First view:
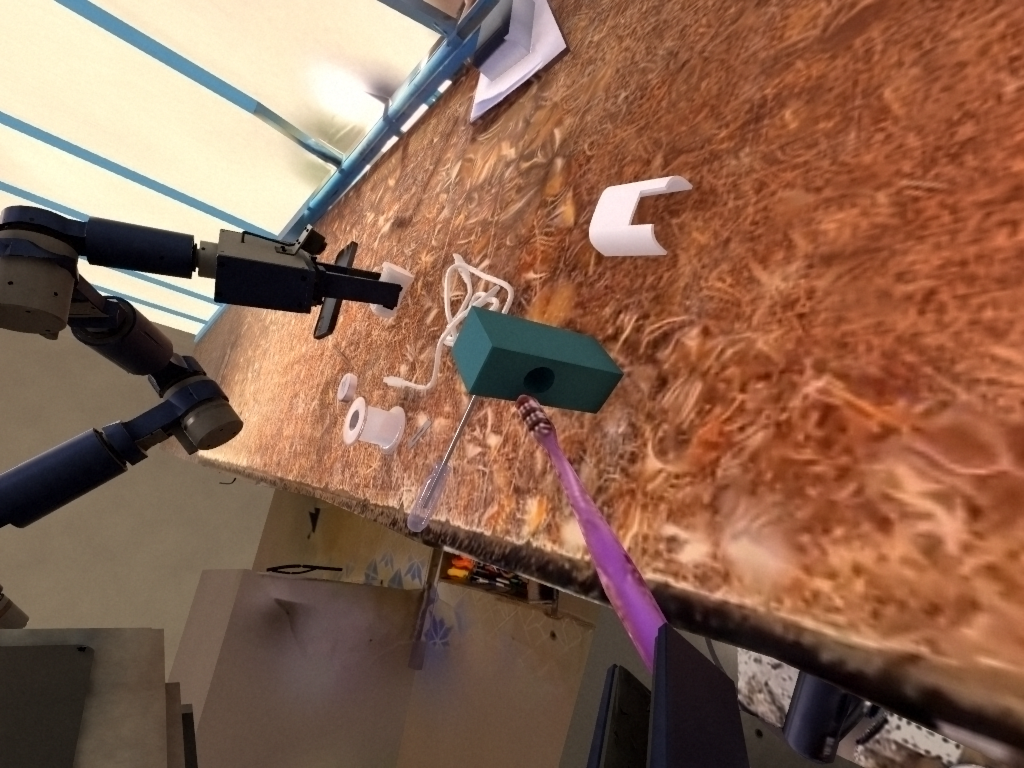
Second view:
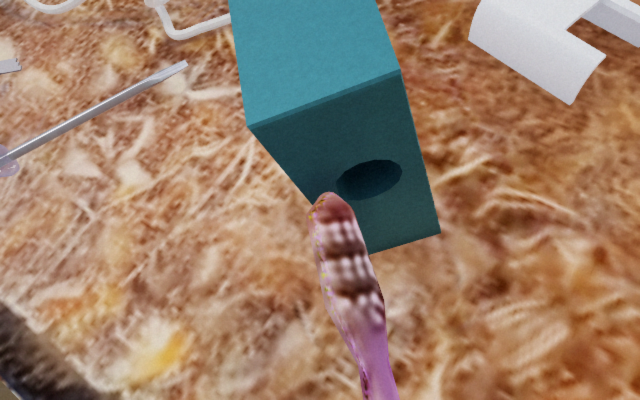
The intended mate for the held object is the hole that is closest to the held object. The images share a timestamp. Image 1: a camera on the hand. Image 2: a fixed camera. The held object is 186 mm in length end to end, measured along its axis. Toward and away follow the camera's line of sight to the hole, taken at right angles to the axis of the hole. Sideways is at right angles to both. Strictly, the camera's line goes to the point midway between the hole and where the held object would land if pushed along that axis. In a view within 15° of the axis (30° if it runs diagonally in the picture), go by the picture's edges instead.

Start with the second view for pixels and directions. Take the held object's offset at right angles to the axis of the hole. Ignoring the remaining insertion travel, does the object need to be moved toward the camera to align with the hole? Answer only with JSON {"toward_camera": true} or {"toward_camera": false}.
{"toward_camera": false}
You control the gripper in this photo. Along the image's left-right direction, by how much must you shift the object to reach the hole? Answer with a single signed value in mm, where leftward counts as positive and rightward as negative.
-11 mm
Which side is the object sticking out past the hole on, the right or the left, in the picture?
left
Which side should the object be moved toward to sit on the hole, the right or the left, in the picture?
right
